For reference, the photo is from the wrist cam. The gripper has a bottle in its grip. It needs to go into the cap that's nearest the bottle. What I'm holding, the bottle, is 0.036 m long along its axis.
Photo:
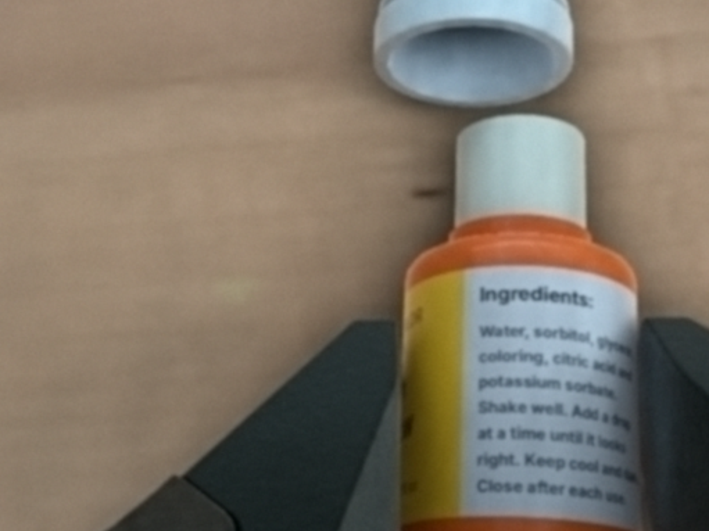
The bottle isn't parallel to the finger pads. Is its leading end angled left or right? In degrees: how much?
2.6 deg right

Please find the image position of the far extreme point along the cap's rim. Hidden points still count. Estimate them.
(473, 101)

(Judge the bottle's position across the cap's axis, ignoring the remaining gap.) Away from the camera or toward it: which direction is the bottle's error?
Away from the camera.

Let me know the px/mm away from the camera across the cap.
5.2

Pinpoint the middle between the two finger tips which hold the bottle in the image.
(515, 382)

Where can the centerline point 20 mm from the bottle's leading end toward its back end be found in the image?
(519, 368)

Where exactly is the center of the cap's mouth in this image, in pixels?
(472, 65)

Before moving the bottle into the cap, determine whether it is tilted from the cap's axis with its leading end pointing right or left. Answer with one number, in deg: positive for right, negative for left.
0.0

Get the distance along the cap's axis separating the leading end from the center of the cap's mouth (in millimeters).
6.5

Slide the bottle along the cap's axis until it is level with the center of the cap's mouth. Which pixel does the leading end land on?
(520, 73)

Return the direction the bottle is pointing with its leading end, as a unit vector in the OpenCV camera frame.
[0.05, -0.94, 0.35]

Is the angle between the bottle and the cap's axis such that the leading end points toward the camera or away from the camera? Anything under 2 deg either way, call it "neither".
neither

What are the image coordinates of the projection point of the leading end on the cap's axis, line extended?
(471, 134)

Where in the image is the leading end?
(520, 142)
